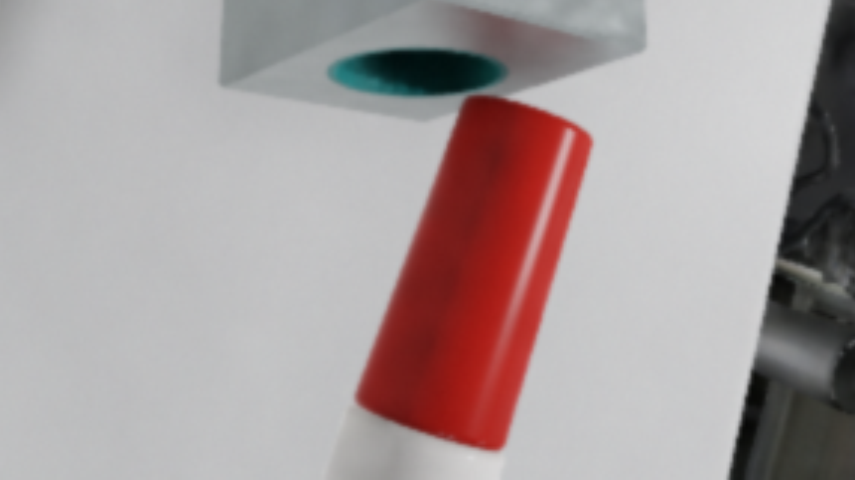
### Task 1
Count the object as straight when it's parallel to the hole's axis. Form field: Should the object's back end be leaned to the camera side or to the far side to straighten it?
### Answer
The back end should be leaned 4° to the camera side.
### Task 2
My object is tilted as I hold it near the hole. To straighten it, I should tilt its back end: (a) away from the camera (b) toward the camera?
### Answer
b
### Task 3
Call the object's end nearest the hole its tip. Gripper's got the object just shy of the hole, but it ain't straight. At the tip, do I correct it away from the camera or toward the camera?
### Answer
Away
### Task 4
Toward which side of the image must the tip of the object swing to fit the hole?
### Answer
Left
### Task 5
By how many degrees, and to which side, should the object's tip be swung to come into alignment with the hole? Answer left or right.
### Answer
19 degrees, left
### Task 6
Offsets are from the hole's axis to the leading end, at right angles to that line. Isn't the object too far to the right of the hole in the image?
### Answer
Yes
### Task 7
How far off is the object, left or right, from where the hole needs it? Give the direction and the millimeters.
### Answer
12.5 mm right
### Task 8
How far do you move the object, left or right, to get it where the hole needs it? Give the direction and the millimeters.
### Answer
12.5 mm left
